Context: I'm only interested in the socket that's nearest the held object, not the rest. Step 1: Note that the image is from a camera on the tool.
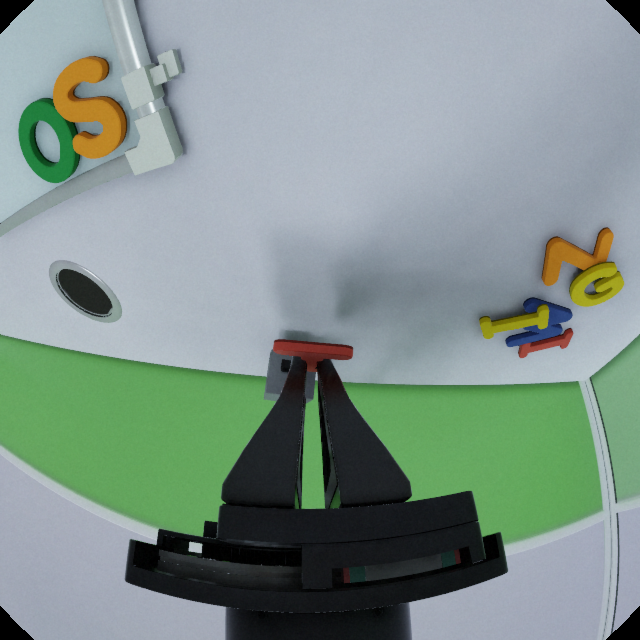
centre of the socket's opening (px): (292, 366)
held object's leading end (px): (311, 368)
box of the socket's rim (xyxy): [280, 359, 303, 374]
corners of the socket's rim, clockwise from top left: (281, 359), (303, 362), (302, 374), (280, 371)
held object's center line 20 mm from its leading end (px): (311, 360)
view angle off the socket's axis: 14.7 degrees
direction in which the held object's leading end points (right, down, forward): [-0.03, 0.34, 0.94]
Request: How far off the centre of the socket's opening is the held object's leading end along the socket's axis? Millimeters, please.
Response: Hard to tell when looking along the axis: about 10 to 28 mm. A look from the side would settle it.
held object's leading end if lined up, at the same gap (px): (296, 358)
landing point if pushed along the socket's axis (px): (305, 375)
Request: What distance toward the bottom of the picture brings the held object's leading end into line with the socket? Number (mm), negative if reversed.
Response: -4.5
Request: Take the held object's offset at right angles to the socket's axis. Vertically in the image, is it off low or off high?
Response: Low
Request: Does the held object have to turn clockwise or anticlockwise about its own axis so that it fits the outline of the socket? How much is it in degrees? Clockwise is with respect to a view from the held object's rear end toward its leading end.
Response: 0.6 degrees clockwise
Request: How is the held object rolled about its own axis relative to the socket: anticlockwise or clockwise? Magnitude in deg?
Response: 0.6 degrees anticlockwise
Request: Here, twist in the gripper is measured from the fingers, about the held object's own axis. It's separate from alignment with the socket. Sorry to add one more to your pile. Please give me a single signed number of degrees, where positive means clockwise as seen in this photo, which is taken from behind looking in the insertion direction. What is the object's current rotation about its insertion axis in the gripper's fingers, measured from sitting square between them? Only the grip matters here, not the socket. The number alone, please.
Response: 5.4
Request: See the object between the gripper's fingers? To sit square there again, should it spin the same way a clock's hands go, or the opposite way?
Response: It should spin the opposite way to a clock's hands, by 5.4°.
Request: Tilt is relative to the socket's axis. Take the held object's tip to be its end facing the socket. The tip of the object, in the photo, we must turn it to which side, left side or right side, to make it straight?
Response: left
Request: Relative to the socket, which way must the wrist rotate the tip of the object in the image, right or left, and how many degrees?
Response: Left, 10.6 degrees
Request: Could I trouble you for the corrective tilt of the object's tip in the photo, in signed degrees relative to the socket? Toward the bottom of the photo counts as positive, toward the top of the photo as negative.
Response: +2.4°
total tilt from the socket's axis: 10.9 degrees
